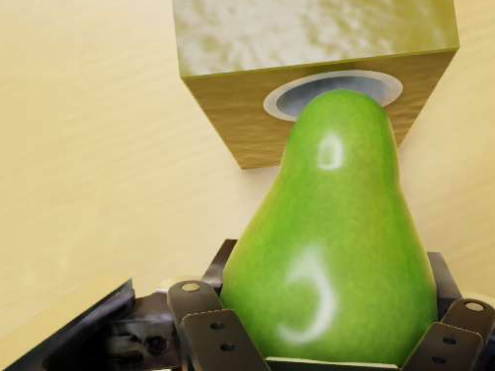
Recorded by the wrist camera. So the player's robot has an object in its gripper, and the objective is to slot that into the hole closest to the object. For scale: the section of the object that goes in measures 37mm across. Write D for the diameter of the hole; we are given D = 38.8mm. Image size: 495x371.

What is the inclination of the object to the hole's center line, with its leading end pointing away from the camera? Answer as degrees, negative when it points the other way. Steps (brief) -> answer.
If it were straight, the object would be seen about 70° from end-on
It's seen about 73° from end-on
Its tail end leans 73 - 70 = 3° further from the camera, so its leading end points nearer to the camera
Answer: -3

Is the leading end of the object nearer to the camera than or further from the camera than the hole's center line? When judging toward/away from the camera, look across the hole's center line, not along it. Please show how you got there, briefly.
Leading end at (346, 93), hole at (333, 99)
Gap along the axis ≈ 4.2 mm
Pushed straight in, it lands at (345, 80)
Its miss has a component of 17.5 px nearer to the camera
Scale that way ≈ 1.11 px/mm
Offset = 17.5 / 1.11 = 15.8 mm
Answer: nearer
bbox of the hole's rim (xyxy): [276, 76, 389, 118]
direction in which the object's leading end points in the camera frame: [0.09, -1.00, 0.01]
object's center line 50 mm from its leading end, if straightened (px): (367, 253)
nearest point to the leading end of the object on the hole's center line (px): (334, 111)
